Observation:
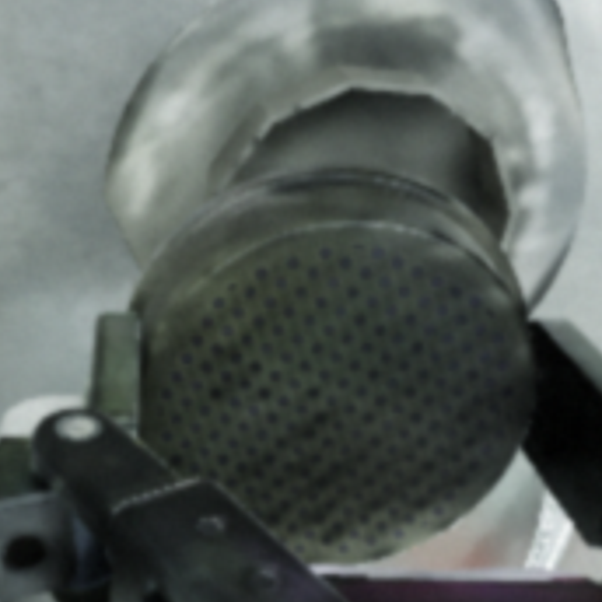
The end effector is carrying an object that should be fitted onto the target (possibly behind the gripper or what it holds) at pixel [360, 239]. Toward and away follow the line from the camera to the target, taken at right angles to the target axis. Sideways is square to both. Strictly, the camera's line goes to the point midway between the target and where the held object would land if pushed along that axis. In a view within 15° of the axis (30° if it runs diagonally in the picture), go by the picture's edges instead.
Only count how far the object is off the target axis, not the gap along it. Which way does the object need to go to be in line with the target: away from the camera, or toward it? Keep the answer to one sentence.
It needs to go toward the camera.
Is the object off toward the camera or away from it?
away
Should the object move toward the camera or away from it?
toward
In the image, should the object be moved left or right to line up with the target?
Right
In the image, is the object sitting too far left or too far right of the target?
Left
